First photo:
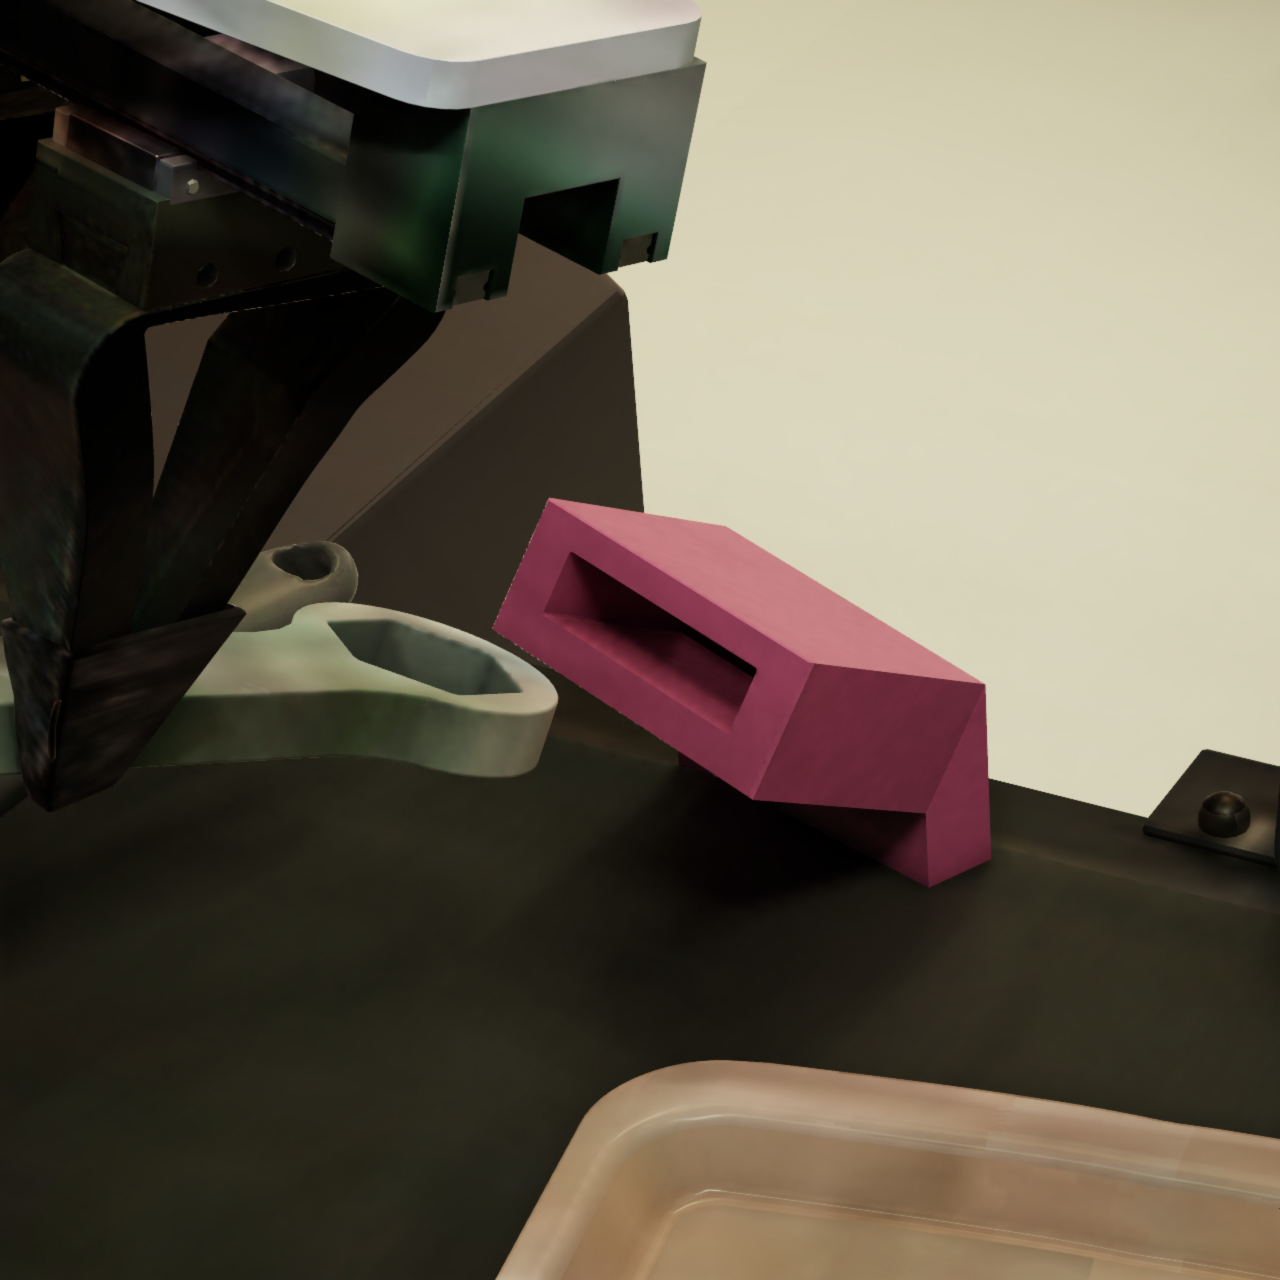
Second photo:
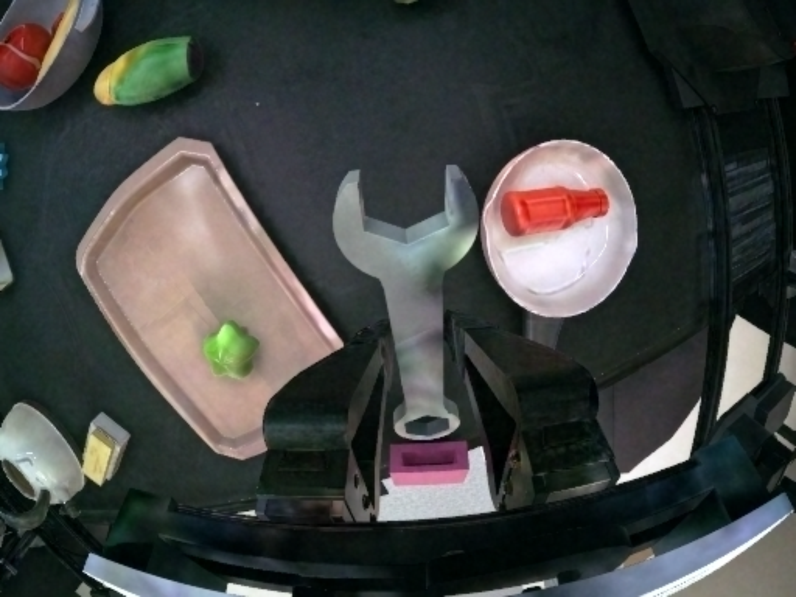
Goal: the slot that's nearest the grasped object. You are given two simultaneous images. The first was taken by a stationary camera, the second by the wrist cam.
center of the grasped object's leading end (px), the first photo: [503, 685]
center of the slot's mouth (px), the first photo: [648, 641]
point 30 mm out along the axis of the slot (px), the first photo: [514, 624]
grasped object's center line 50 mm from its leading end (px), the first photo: [253, 693]
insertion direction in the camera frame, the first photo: [0.60, 0.07, 0.80]
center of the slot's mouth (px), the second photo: [429, 458]
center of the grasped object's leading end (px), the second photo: [427, 432]
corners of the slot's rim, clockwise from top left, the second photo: [401, 452], [456, 449], [457, 463], [401, 466]
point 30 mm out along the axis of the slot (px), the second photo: [429, 444]
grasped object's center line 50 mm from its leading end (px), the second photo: [424, 391]
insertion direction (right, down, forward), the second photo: [0.07, 0.66, 0.75]
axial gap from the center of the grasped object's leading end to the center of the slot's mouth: 28 mm
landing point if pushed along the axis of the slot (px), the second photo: [427, 446]
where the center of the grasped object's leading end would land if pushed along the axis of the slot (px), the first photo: [627, 698]

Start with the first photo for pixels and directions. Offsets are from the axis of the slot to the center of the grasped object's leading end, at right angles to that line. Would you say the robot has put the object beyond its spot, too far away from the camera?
Yes

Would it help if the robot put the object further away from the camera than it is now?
No

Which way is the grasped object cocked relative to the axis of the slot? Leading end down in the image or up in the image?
up

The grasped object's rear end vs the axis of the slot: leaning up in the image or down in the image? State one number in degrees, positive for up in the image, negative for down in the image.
-5

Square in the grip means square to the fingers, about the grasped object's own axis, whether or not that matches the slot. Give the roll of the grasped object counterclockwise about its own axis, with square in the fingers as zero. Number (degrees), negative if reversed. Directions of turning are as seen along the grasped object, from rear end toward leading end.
1

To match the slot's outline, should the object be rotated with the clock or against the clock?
with

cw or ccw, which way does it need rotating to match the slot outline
cw

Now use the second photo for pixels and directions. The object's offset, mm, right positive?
-1 mm

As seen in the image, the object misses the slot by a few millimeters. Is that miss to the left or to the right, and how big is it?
To the left, 1 mm
